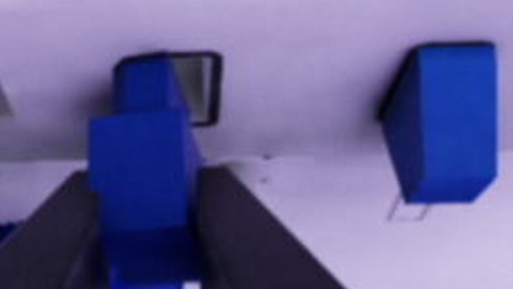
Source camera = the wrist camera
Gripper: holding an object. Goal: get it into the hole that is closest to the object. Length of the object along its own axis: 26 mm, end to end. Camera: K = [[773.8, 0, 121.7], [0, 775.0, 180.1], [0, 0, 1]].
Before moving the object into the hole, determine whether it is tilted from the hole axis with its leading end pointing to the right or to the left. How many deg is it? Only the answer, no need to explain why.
left, 1°
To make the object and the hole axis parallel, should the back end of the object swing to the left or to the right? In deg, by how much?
left, 1°
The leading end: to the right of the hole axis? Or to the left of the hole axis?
left
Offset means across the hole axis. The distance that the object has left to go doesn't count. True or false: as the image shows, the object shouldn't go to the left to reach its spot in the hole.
True
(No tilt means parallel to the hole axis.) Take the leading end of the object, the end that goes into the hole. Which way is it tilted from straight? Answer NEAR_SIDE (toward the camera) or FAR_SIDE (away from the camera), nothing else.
FAR_SIDE
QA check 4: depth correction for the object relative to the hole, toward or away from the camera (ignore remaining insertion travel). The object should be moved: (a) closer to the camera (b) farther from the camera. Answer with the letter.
b
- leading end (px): (151, 87)
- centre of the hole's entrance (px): (172, 93)
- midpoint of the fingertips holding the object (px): (160, 186)
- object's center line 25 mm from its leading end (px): (155, 252)
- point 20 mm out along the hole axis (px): (173, 221)
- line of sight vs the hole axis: 61°
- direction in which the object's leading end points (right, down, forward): [0.00, -0.90, 0.43]
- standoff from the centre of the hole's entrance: 1 mm
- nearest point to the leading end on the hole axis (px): (172, 97)
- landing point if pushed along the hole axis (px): (151, 82)
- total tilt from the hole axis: 3°
